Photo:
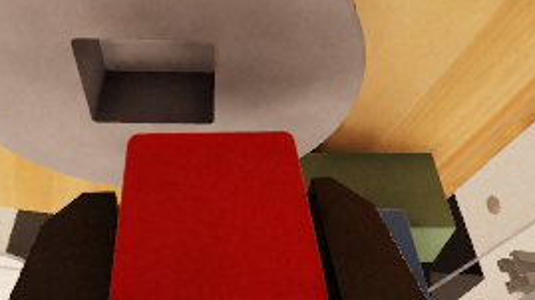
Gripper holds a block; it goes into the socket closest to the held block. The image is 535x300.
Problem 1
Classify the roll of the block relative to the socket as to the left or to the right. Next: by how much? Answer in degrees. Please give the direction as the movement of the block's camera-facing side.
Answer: Right, 2°

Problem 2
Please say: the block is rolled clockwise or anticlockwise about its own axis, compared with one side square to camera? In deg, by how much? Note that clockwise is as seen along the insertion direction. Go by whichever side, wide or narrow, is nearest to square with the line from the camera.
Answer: Clockwise, 3°

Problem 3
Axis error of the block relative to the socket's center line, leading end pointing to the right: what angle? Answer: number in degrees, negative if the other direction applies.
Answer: -3

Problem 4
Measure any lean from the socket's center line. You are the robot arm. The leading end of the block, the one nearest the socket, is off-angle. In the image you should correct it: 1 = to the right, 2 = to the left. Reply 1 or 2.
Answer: 1

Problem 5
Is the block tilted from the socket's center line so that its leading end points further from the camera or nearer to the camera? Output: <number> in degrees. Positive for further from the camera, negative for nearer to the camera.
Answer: 2

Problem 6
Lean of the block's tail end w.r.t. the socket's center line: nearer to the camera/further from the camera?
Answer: Nearer

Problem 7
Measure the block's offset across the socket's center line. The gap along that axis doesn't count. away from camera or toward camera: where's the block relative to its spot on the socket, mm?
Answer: toward camera, 2.5 mm

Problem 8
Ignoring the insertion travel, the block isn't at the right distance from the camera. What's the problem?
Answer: It's too close to the camera.
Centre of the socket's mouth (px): (148, 85)
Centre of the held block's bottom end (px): (209, 173)
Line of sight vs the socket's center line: 51°
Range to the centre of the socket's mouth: 11.5 cm
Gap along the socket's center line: 22.9 mm
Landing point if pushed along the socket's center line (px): (213, 84)
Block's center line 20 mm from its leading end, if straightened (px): (205, 283)
